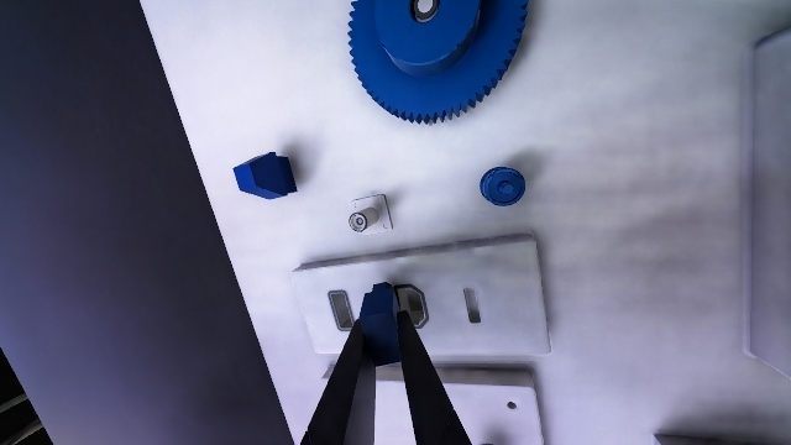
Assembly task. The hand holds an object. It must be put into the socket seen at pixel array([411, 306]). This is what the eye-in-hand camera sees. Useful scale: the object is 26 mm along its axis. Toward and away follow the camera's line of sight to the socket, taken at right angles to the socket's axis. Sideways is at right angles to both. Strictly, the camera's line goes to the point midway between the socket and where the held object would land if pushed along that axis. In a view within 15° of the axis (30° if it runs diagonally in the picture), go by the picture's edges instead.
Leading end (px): (386, 298)
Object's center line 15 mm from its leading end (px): (384, 319)
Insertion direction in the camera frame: [0.27, -0.21, 0.94]
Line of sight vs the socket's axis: 34 deg
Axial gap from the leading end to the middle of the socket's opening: 2.9 mm
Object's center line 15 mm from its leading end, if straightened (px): (375, 317)
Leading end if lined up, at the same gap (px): (410, 310)
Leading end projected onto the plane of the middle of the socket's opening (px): (388, 295)
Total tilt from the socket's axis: 15 deg
